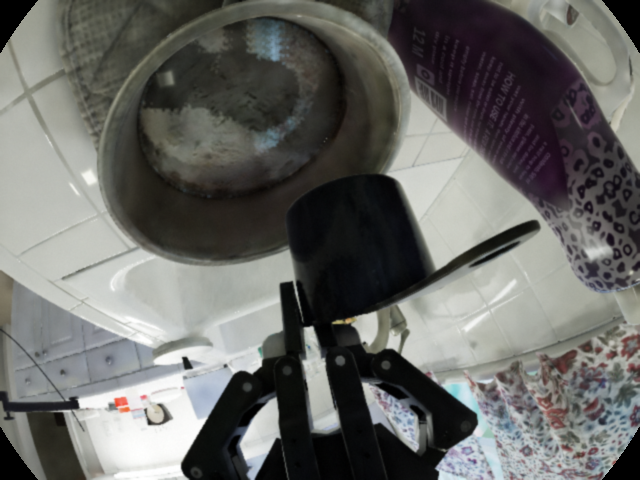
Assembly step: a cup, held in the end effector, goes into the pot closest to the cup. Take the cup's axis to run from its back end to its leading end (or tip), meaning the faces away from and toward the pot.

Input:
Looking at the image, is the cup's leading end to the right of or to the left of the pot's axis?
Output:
Right
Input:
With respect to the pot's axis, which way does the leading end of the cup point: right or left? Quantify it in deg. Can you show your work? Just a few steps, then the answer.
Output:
Leading end at [343, 204]
50 mm back along its center line: [368, 288]
If it were straight, that would be at [389, 278]
The difference has a component of 23.3 px left
At about 1.93 px/mm, that's 23.3 / 1.93 = 12.1 mm
Its back end leans asin(12.1 / 50) = 14° that way, so its leading end points right
Answer: Right, 14 degrees
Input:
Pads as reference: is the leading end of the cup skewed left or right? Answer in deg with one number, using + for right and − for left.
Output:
-4
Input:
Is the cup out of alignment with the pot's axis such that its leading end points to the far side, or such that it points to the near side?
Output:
Near side
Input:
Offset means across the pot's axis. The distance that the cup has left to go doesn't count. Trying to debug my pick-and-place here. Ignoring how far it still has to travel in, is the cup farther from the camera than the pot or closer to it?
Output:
Farther
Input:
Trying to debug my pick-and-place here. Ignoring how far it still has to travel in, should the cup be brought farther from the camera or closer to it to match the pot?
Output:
Closer
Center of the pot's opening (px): [275, 173]
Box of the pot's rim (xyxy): [110, 11, 403, 260]
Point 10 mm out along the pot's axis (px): [283, 187]
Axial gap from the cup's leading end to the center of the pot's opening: 15.0 mm
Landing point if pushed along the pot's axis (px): [331, 186]
